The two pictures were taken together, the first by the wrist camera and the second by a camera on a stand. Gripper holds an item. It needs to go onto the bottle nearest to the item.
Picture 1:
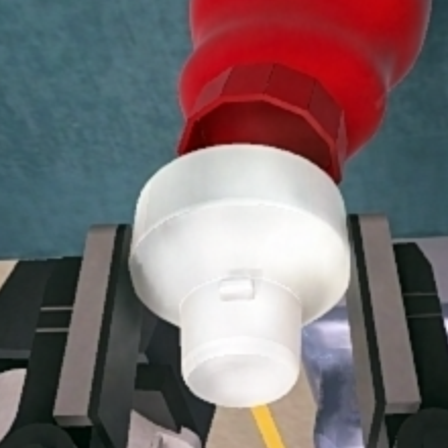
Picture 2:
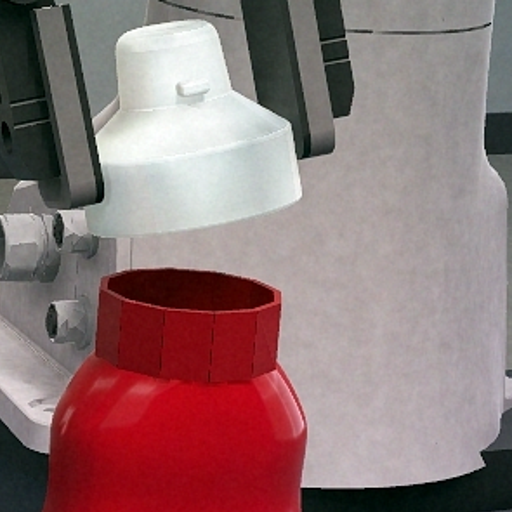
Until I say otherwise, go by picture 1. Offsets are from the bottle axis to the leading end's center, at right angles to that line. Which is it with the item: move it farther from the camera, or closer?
Move it closer to the camera, 3.0 mm.
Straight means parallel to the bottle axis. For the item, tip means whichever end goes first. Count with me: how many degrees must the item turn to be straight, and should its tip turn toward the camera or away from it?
4 degrees, away from the camera.
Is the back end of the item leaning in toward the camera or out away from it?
away
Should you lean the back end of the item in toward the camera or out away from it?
toward
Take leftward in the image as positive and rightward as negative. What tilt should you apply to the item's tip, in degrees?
-14°
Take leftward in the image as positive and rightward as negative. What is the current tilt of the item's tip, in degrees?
14°
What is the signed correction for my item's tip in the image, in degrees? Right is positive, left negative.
14°
